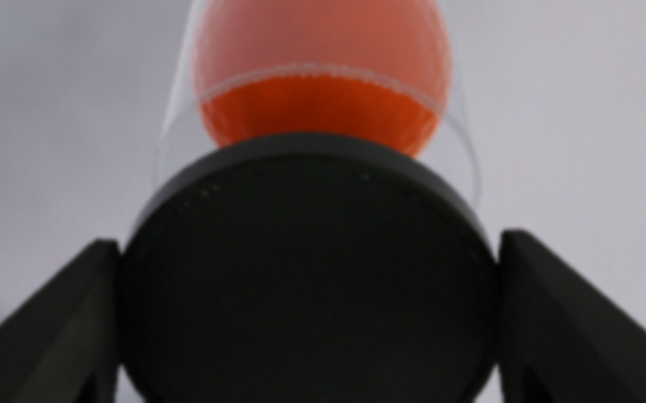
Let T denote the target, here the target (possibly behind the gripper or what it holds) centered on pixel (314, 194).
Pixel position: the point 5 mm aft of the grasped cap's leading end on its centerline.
(307, 327)
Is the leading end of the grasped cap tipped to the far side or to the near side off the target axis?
far side
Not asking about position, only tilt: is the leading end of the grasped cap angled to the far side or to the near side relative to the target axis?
far side
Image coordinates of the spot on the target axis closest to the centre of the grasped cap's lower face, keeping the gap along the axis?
(311, 300)
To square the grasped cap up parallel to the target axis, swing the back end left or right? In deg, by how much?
1° left
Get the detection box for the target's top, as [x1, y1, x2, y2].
[150, 70, 481, 294]
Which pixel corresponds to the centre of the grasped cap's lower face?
(307, 298)
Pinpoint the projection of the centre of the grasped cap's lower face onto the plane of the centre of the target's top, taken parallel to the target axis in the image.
(311, 192)
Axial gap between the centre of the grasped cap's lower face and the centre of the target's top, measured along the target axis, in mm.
16.7 mm
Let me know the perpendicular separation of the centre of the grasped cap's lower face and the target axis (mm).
0.6
